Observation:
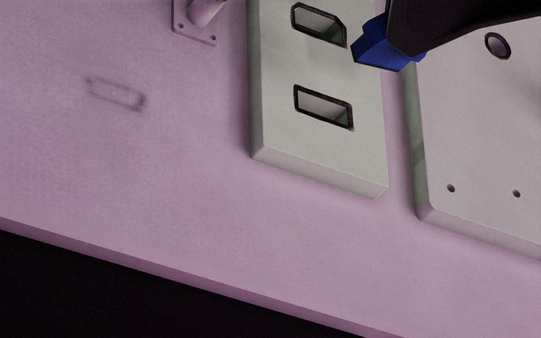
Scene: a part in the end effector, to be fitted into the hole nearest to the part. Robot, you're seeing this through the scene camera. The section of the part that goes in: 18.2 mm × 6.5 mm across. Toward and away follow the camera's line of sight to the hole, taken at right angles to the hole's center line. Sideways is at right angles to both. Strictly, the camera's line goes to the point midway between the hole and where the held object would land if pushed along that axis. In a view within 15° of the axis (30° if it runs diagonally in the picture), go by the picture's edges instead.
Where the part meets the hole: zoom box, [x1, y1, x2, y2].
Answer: [260, 0, 410, 150]
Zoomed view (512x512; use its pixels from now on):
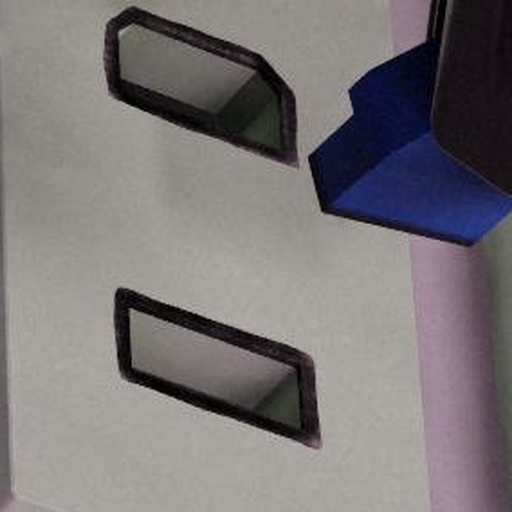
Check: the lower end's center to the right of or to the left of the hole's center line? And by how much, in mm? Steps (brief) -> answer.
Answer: Lower end at (389, 202), hole at (217, 366)
Gap along the axis ≈ 29.6 mm
Pushed straight in, it lands at (222, 371)
Its miss has a component of 6.5 px to the right
Scale that way ≈ 10.21 px/mm
Offset = 6.5 / 10.21 = 0.6 mm
So: 0.6 mm right
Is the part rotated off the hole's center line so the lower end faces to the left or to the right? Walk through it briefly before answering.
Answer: Lower end at (389, 202)
10 mm back along its center line: (453, 144)
If it were straight, that would be at (448, 142)
The difference has a component of 4.8 px to the right
At about 10.69 px/mm, that's 4.8 / 10.69 = 0.4 mm
Its top leans asin(0.4 / 10) = 2° that way, so its lower end points to the left
So: left
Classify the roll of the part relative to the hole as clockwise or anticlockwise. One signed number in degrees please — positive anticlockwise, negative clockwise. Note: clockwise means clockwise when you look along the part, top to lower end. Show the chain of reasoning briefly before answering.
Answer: Across its lower end, its midline runs from (382, 174) to (396, 230)
Matched to the hole, that would run from (387, 176) to (391, 228)
So it's rolled about 11° anticlockwise
So: 11
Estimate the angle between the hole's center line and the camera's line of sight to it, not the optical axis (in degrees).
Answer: 50
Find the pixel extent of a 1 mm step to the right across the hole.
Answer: 10.2
